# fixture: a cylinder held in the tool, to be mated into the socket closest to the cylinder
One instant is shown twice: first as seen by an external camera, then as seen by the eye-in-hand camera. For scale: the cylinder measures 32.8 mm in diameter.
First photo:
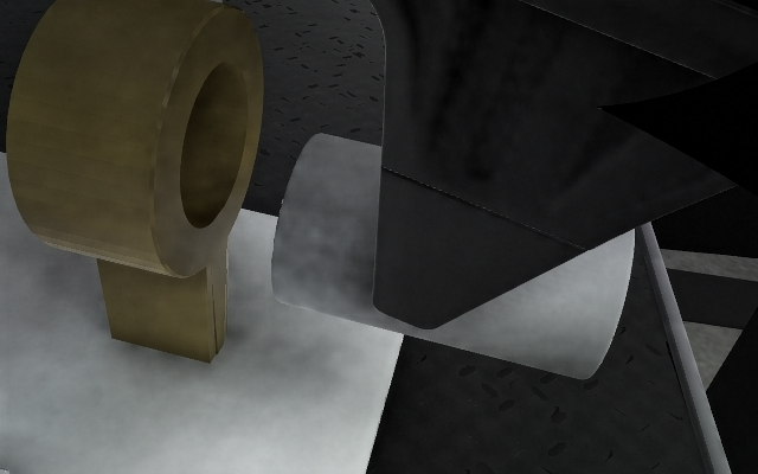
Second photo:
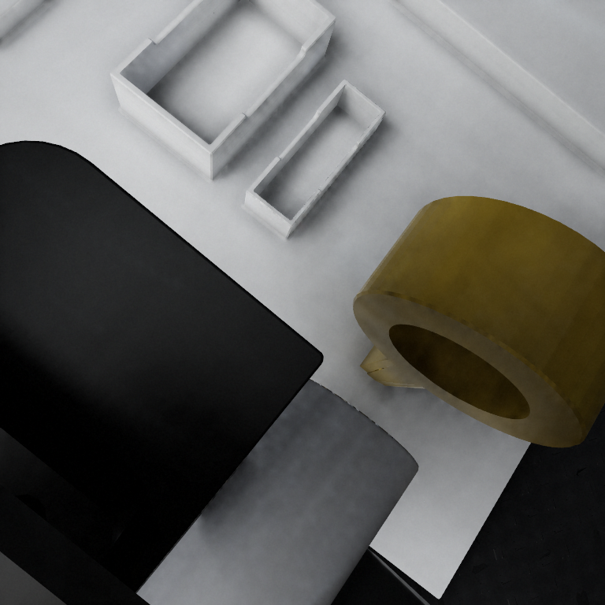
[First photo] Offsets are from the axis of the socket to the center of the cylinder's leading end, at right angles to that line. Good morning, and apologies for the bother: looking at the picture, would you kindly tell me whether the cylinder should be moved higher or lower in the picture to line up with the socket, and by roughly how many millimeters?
Higher, by 10.1 mm
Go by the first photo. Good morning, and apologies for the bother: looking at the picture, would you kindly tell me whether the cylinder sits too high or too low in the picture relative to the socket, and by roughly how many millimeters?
Too low, by 10.1 mm
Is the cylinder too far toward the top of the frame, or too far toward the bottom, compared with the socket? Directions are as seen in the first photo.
Too far toward the bottom
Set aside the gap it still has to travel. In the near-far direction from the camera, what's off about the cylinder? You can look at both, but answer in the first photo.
It's too near the camera.
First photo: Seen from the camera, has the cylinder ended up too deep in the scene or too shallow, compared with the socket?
Too shallow
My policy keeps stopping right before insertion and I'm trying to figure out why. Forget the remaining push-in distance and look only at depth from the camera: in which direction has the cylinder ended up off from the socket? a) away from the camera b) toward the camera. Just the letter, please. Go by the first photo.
b
